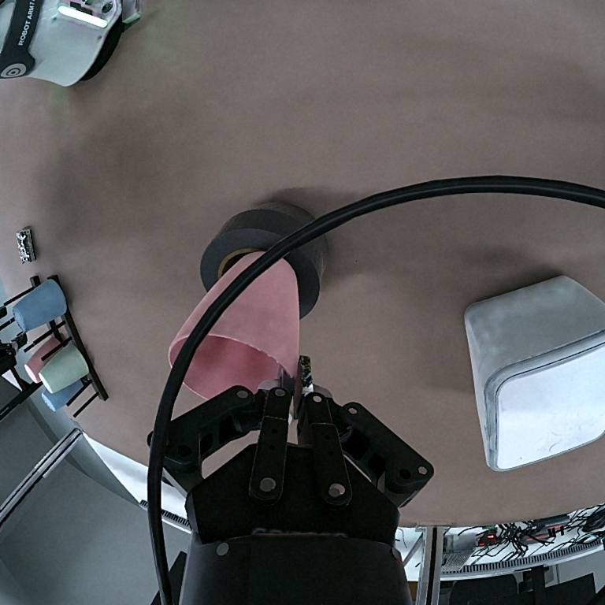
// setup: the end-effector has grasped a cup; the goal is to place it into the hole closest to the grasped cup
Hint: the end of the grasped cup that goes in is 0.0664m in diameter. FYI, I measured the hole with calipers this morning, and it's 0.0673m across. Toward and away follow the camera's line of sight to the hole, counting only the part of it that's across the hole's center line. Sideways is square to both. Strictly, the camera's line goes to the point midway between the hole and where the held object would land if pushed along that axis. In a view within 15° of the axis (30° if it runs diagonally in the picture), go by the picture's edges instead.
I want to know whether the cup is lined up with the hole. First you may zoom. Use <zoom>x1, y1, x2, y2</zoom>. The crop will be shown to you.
<zoom>140, 180, 400, 440</zoom>
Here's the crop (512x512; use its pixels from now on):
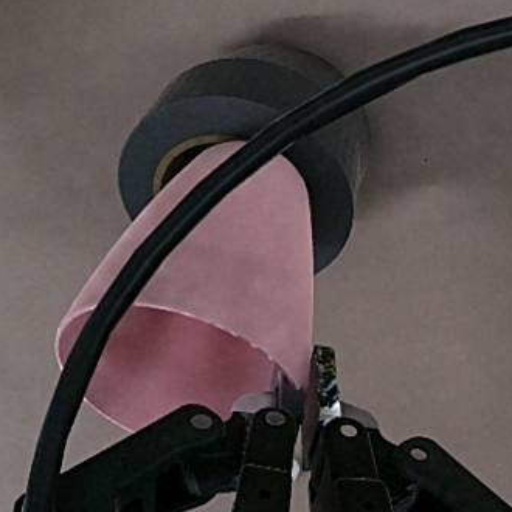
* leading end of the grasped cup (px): (247, 191)
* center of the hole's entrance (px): (230, 205)
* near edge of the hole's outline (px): (252, 148)
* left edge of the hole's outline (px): (161, 178)
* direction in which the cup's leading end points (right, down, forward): [0.13, -0.65, 0.75]
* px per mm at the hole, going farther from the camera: 1.6
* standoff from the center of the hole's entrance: 4.0 mm
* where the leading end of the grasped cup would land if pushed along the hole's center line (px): (249, 186)
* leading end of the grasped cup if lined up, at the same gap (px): (228, 210)
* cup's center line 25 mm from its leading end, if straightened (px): (233, 229)

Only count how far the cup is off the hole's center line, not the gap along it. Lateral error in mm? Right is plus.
4.7 mm

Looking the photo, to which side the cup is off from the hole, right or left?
Right

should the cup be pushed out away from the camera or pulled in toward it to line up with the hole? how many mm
pushed out away from the camera, 14.2 mm

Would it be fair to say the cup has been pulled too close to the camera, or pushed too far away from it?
pulled
